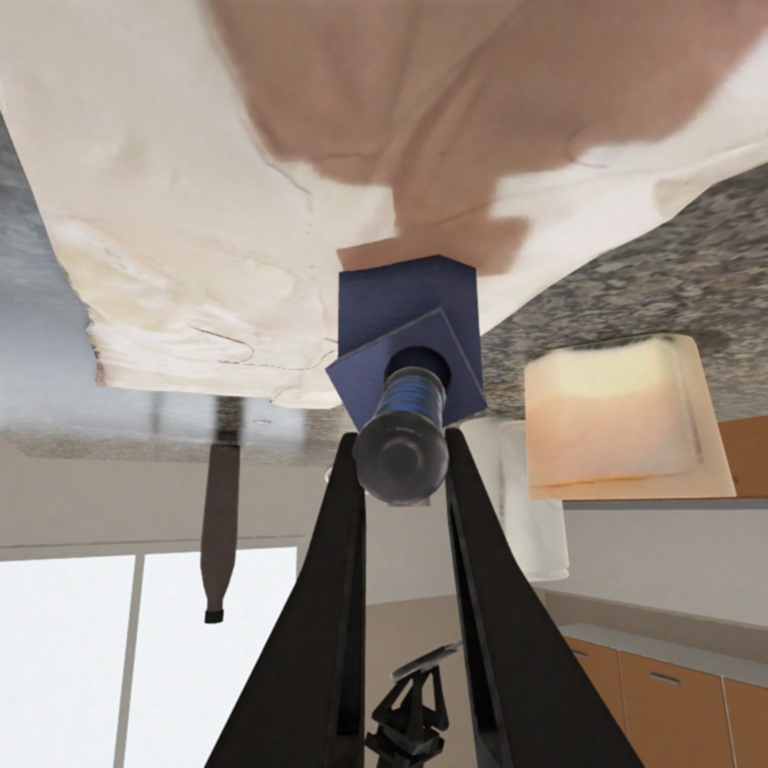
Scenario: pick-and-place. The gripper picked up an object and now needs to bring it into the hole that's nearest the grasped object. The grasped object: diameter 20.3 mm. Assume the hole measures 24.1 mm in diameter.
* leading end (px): (413, 397)
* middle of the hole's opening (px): (417, 379)
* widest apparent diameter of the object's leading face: 64 px
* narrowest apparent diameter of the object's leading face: 61 px
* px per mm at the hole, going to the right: 2.8
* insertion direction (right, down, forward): [0.12, -0.22, 0.97]
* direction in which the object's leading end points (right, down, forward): [0.11, -0.20, 0.97]
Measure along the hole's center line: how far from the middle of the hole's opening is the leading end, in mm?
Unclear when looking along the axis: roughly 10 to 28 mm. A look from the side would settle it.
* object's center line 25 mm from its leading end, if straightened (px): (407, 420)
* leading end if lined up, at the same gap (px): (414, 390)
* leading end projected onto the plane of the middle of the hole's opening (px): (416, 385)
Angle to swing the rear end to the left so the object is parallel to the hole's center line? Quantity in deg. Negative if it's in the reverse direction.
1
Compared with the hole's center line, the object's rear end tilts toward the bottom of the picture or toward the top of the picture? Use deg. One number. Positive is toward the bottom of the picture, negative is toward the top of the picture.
-1
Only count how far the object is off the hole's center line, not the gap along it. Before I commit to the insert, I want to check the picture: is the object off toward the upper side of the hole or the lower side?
It's off toward the lower side in the picture.
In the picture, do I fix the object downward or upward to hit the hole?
Fix it upward in the picture.
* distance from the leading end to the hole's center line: 2 mm
